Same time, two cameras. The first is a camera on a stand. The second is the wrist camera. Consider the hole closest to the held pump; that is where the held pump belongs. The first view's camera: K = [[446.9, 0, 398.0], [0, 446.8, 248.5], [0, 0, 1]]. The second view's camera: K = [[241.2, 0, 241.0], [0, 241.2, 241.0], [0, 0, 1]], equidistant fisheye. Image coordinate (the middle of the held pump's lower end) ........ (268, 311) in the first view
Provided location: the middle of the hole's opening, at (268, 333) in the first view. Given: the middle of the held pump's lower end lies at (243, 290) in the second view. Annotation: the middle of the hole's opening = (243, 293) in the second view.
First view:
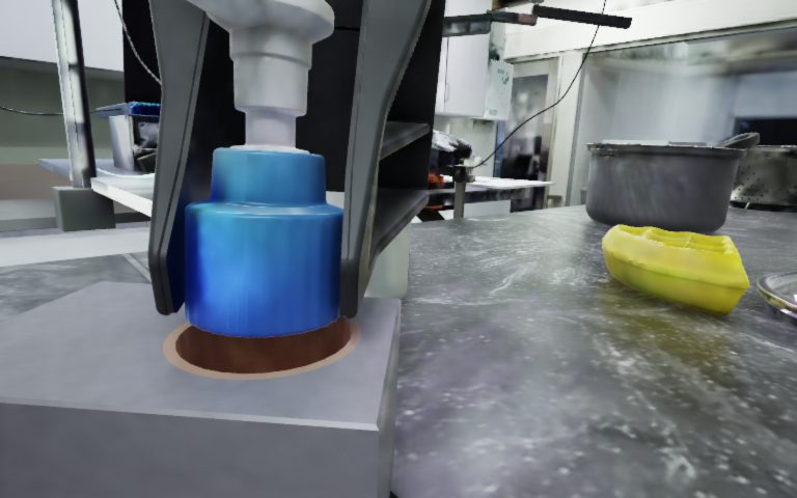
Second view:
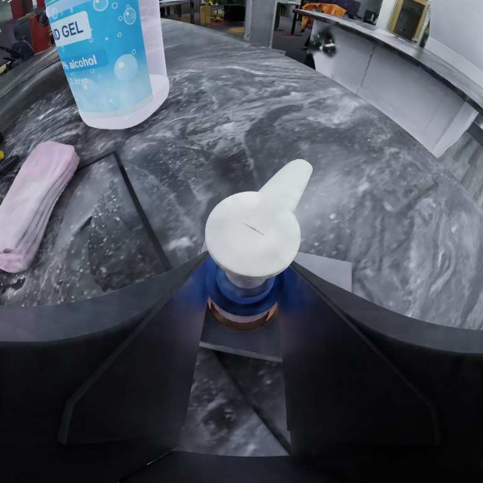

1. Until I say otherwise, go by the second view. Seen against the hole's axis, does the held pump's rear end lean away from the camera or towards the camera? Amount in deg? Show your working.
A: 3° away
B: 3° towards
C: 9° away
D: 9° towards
If it were straight, the held pump would be seen about 18° from end-on
It's seen about 15° from end-on
Its rear end leans 18 - 15 = 3° towards the camera, so its bottom points away from the camera
Final answer: B
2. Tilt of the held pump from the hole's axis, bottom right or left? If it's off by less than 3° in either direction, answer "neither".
neither
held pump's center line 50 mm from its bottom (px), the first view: (269, 49)
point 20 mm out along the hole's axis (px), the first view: (265, 237)
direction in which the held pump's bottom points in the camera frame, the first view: [-0.05, 0.98, 0.17]
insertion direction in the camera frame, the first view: [-0.04, 0.97, 0.22]
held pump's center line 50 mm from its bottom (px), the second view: (251, 241)
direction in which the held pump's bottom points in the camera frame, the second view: [-0.04, 0.44, 0.90]
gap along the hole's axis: 4.7 mm
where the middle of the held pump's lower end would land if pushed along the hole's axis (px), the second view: (242, 293)
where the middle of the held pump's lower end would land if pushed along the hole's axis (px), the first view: (268, 333)
